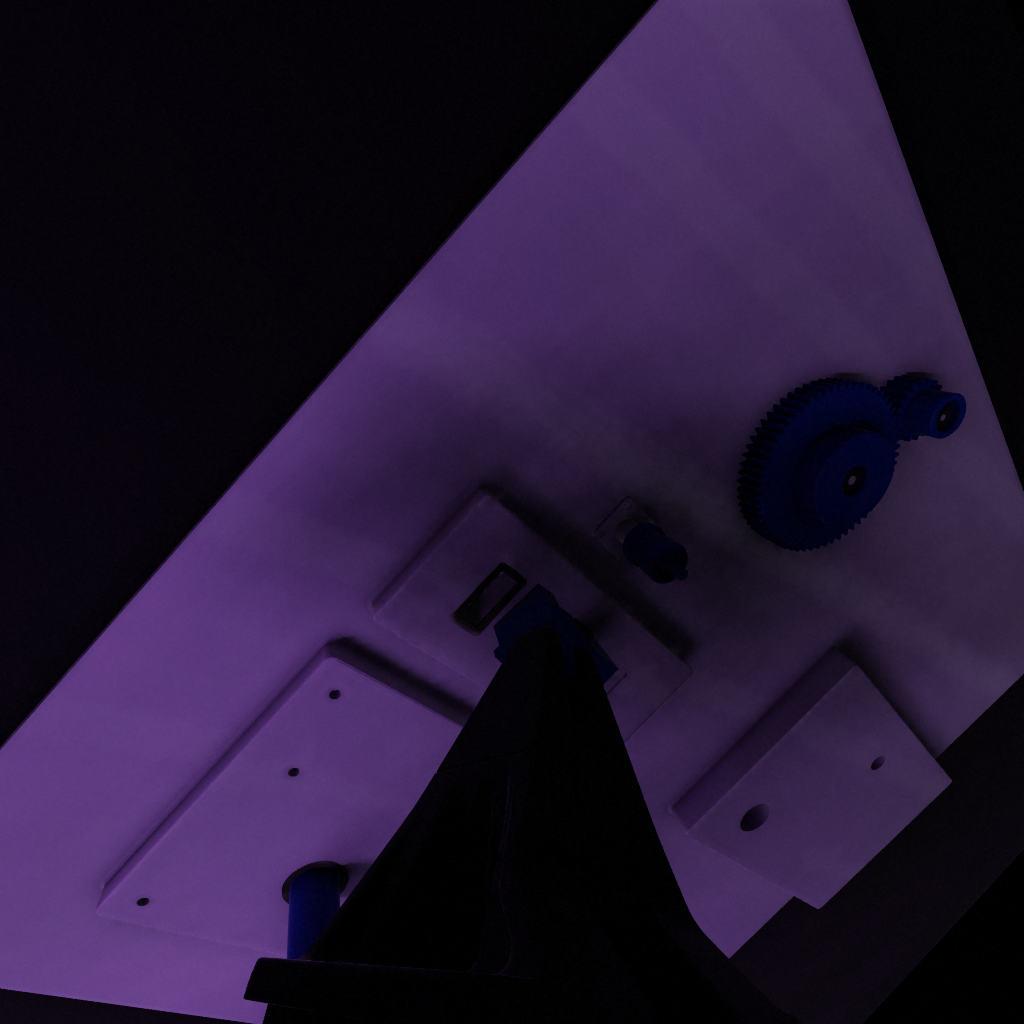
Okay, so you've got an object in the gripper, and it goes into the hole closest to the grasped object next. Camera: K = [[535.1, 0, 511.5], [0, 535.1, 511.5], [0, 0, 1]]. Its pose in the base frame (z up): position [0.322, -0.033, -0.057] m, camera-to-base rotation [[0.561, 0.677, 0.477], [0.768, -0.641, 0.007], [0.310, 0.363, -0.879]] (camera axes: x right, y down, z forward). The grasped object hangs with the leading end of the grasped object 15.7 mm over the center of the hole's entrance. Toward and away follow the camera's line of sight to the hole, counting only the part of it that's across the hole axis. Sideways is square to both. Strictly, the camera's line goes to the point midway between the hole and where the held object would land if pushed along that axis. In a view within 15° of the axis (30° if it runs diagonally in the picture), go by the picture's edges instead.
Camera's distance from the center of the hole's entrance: 16.7 cm
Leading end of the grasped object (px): [523, 610]
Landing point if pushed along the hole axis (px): [506, 583]
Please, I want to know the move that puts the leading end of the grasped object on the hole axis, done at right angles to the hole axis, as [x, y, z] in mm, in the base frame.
[0.6, -7.3, 0.0]
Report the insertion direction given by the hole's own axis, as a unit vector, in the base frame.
[0.00, 0.00, -1.00]
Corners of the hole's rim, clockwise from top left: [502, 570], [518, 583], [476, 628], [459, 616]
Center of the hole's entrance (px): [489, 599]
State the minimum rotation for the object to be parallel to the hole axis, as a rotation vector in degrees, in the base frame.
[-7, -3, 0]
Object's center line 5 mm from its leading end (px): [527, 621]
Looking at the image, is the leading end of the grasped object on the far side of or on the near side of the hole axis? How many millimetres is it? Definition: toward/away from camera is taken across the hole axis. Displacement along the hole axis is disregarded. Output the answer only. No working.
Near side, 2 mm
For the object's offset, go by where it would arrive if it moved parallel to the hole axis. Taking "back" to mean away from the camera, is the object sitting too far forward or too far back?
too far forward
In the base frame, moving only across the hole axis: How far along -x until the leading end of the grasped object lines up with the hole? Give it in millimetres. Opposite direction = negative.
-1
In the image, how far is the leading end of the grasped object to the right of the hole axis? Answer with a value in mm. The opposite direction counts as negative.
7
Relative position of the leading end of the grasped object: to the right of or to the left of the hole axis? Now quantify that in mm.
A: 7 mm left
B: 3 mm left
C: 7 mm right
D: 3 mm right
C
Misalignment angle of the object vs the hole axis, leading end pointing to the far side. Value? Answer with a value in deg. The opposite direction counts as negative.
-5
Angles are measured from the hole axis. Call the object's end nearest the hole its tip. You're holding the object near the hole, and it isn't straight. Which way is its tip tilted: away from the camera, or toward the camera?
toward
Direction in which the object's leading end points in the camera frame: [-0.24, -0.48, 0.84]
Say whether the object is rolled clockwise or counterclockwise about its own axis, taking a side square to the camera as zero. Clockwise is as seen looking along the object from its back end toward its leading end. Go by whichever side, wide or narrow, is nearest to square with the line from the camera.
Counterclockwise
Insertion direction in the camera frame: [-0.31, -0.36, 0.88]
